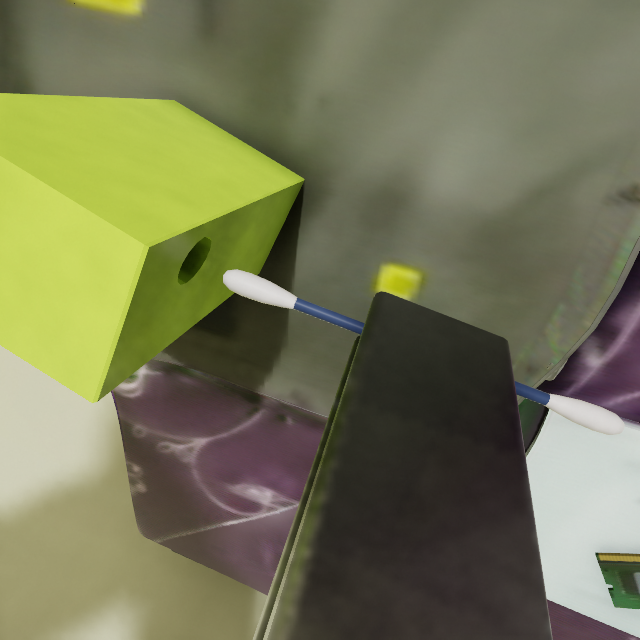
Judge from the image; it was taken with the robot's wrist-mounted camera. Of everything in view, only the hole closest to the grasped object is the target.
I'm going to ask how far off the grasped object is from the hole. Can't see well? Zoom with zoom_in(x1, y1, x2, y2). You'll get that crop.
zoom_in(170, 150, 420, 400)
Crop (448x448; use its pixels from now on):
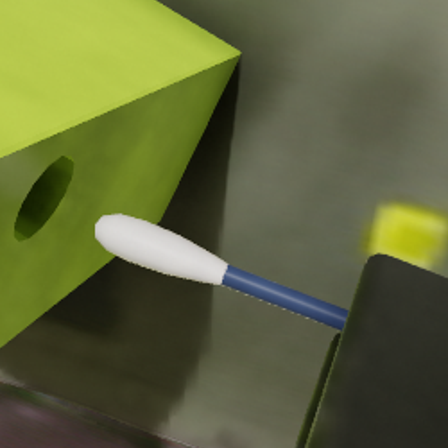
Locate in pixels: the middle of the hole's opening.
x=44, y=198
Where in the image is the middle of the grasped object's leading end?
x=94, y=224
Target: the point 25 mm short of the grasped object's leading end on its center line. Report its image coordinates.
x=312, y=308
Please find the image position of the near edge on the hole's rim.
x=30, y=189
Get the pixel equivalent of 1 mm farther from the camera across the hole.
3.2
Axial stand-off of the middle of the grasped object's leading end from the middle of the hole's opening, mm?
4.3 mm
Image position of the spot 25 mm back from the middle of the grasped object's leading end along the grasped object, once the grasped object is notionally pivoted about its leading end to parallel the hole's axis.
x=293, y=347
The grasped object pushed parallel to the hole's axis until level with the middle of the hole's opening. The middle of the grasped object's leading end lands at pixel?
x=60, y=203
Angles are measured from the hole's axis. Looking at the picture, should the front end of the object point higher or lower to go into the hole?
higher
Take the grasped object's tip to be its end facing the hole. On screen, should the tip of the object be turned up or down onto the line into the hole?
up
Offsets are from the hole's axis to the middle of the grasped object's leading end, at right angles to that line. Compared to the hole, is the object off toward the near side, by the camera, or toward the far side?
Toward the far side, 5.5 mm.
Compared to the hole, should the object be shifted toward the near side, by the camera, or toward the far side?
Toward the near side, 5.5 mm.
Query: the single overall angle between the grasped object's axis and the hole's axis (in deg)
11°
